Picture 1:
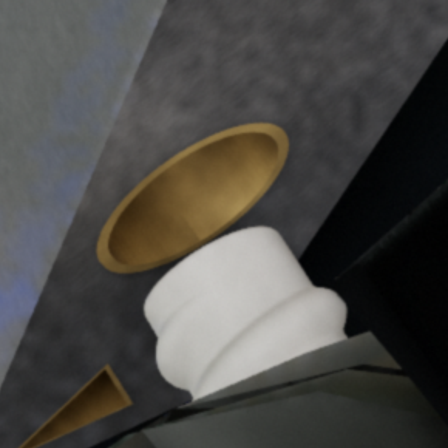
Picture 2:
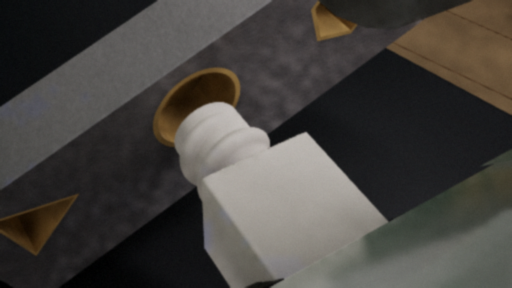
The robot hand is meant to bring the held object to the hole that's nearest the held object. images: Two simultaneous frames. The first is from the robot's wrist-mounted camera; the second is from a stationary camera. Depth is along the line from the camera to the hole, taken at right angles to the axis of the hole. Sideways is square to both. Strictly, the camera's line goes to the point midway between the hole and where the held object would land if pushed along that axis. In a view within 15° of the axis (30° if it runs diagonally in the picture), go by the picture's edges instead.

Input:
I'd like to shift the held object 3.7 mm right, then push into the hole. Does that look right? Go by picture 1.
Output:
No. Swing the held object's tail end 3.1° right, pivoting on its leading end. Then make that move, and slide it straight in.
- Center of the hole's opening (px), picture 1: (195, 200)
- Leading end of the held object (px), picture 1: (211, 272)
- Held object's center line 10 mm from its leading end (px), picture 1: (251, 336)
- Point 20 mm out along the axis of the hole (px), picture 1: (281, 320)
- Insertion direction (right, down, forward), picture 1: [-0.58, -0.75, 0.33]
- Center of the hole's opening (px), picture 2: (198, 108)
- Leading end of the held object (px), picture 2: (205, 129)
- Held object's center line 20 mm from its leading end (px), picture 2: (242, 177)
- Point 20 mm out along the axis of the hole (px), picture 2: (235, 154)
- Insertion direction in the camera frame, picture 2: [-0.57, -0.65, 0.51]
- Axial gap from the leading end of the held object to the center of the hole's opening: 9.4 mm
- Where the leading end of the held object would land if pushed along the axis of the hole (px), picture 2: (188, 108)
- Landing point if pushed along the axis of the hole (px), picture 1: (172, 217)

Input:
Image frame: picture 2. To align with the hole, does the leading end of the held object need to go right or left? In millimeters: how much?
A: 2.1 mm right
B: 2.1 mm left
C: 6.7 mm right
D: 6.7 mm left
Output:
A
